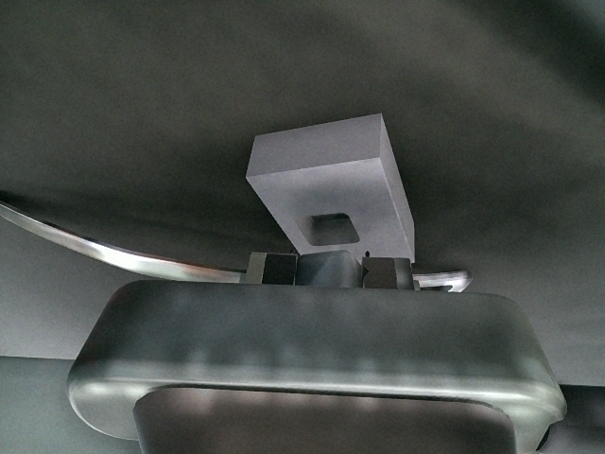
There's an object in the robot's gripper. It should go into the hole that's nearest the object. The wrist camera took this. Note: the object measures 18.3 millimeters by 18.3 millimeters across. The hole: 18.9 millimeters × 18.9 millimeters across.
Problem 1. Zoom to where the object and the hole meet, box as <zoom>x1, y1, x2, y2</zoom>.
<zoom>270, 180, 410, 320</zoom>
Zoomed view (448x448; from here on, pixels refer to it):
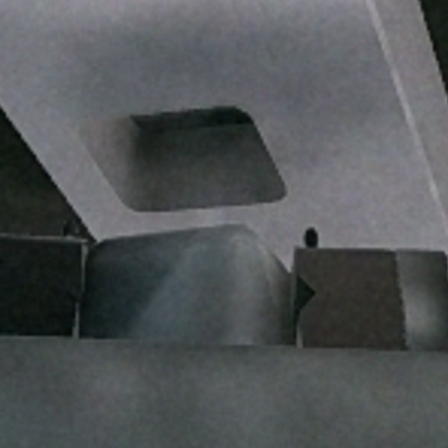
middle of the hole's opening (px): (183, 163)
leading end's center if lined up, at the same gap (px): (174, 252)
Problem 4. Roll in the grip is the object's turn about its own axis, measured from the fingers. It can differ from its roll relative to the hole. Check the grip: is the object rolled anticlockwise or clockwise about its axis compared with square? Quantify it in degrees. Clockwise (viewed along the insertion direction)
22° anticlockwise
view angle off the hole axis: 58°
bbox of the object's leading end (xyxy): [81, 209, 303, 295]
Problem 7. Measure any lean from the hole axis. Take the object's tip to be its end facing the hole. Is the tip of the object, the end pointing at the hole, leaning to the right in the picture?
No
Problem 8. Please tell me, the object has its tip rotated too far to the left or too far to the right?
Too far to the left.
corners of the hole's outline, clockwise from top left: (69, 122), (245, 103), (292, 201), (129, 214)
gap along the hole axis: 11 mm
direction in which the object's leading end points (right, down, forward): [0.06, -0.88, 0.47]
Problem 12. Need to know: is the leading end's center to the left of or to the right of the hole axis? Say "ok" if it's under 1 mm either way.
right
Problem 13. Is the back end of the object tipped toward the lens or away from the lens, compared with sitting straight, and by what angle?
Away from the lens, 4°
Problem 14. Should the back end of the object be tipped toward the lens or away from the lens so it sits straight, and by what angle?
Toward the lens, 4°
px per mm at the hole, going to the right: 9.4
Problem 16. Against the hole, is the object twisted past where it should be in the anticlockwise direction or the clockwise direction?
anticlockwise
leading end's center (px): (194, 255)
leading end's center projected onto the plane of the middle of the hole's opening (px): (203, 165)
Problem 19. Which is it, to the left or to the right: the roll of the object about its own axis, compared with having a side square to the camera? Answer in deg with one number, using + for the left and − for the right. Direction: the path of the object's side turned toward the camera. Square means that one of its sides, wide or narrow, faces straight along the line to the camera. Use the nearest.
+22
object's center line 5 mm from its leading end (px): (193, 300)
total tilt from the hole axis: 5°
